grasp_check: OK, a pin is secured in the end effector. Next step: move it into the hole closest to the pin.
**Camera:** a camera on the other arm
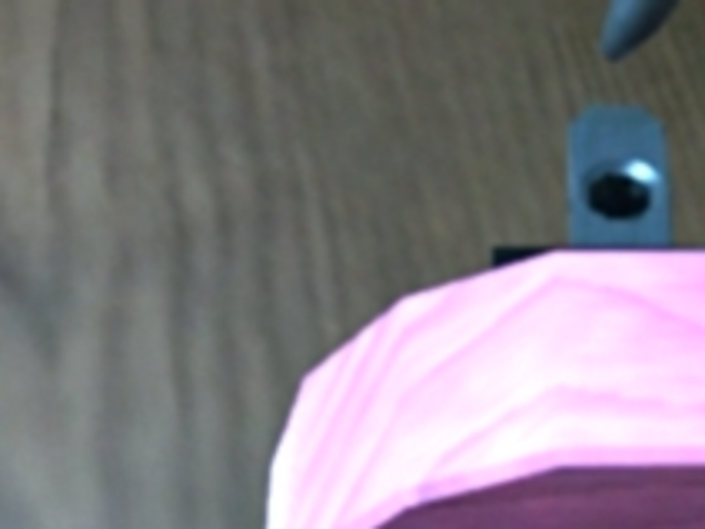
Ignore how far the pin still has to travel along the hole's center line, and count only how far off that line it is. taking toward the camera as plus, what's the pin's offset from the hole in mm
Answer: -4 mm
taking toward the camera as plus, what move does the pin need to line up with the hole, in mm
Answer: +4 mm
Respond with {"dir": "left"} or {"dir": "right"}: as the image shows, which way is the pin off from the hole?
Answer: {"dir": "left"}
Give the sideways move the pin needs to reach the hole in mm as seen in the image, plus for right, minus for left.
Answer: +2 mm
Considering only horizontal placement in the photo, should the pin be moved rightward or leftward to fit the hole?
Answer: It should be moved rightward.
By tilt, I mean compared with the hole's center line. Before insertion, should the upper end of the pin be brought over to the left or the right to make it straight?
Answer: left
